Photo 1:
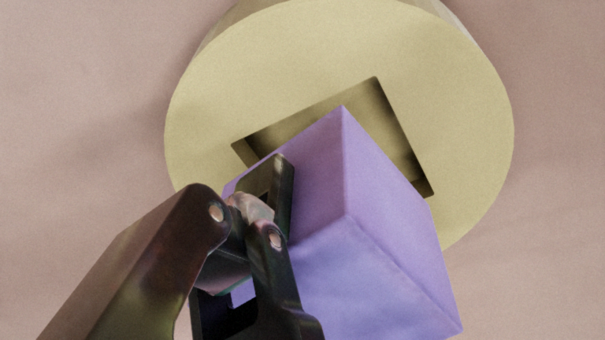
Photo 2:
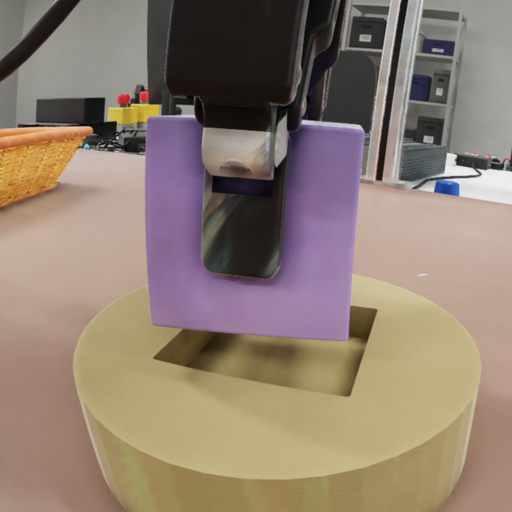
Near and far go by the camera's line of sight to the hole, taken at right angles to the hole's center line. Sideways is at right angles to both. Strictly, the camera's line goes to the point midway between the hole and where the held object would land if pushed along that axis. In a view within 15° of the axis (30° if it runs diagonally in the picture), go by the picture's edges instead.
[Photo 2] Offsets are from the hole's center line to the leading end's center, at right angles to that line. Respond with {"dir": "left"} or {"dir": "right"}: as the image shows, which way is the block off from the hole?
{"dir": "left"}
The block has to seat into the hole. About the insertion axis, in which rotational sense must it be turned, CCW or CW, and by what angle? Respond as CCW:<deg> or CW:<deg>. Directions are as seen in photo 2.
CW:11
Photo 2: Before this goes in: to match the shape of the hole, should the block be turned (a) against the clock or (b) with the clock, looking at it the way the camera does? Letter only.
b
